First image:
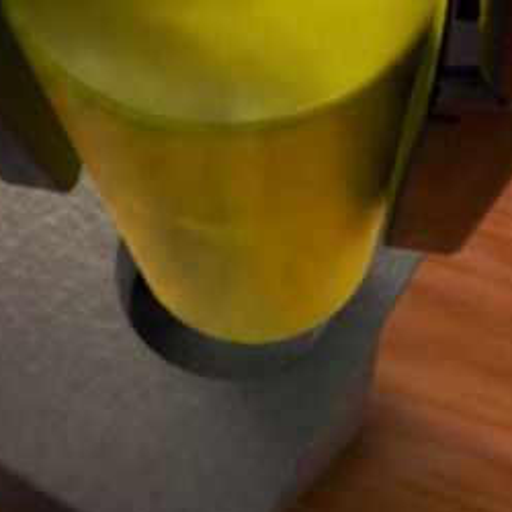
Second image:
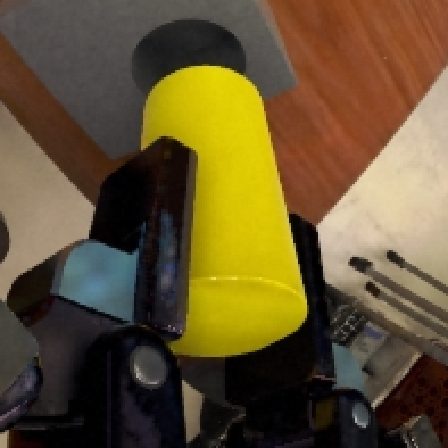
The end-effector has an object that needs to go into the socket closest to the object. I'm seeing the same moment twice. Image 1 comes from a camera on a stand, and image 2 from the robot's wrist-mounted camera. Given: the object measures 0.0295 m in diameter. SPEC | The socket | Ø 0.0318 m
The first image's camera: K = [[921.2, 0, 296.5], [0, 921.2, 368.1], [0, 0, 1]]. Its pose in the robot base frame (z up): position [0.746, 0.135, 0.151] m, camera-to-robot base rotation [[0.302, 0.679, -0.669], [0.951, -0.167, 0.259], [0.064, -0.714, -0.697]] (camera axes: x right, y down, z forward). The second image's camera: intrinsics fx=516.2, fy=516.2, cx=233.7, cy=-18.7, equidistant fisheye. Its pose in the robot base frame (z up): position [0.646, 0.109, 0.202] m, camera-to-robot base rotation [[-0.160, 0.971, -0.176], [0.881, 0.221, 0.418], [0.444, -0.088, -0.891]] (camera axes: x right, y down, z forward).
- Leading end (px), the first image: (254, 226)
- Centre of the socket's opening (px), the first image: (229, 268)
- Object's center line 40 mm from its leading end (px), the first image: (239, 61)
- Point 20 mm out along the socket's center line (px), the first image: (235, 229)
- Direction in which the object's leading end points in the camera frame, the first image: [-0.02, 0.18, 0.98]
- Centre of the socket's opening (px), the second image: (188, 67)
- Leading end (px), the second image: (203, 113)
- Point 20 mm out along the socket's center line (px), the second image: (194, 118)
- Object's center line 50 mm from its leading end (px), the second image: (216, 284)
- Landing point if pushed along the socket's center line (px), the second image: (198, 68)
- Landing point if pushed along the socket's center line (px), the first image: (246, 262)

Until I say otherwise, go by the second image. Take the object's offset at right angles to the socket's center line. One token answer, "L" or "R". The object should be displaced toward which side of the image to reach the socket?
L

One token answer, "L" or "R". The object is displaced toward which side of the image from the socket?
R

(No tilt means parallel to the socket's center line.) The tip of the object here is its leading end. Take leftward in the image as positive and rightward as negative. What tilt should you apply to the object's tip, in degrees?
2°

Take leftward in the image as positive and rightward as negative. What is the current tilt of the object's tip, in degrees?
-2°

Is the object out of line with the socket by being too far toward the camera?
No

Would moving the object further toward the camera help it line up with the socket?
Yes

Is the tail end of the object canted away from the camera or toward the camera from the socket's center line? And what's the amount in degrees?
Toward, 6°

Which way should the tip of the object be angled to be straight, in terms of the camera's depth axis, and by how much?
Toward the camera, 6°

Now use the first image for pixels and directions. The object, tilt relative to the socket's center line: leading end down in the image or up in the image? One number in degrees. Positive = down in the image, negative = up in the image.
3

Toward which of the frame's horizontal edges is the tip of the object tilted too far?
Toward the bottom edge
